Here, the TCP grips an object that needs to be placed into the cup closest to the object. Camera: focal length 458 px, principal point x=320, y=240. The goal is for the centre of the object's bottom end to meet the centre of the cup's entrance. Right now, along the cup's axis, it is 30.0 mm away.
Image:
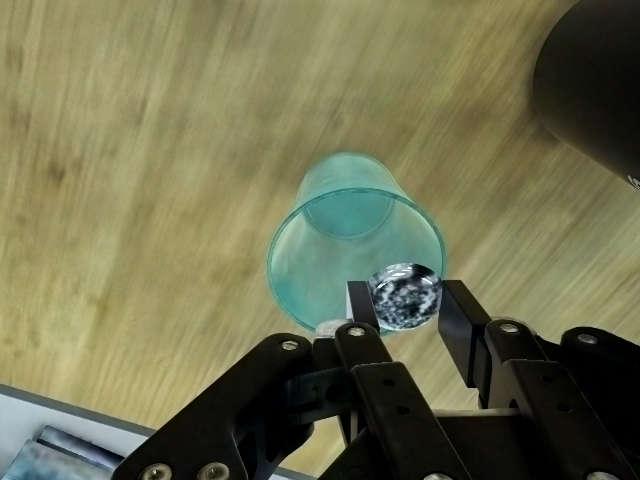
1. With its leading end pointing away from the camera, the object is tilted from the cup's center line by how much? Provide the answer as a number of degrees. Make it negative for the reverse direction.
-2
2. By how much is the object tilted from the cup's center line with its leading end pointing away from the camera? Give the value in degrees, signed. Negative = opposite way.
-2
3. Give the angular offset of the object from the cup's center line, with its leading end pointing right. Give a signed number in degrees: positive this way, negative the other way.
0
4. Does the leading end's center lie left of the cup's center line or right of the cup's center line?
Right
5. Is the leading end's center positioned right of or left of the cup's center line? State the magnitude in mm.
16 mm right
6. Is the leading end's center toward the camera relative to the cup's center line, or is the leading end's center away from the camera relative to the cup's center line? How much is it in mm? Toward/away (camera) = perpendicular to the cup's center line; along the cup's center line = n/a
5 mm toward
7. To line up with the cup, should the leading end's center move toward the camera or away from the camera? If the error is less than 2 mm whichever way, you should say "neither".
Away
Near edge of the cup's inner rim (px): x=340, y=194
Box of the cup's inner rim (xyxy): [271, 193, 442, 337]
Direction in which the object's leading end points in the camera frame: [-0.01, -0.51, 0.86]
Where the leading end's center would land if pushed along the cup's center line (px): x=391, y=256
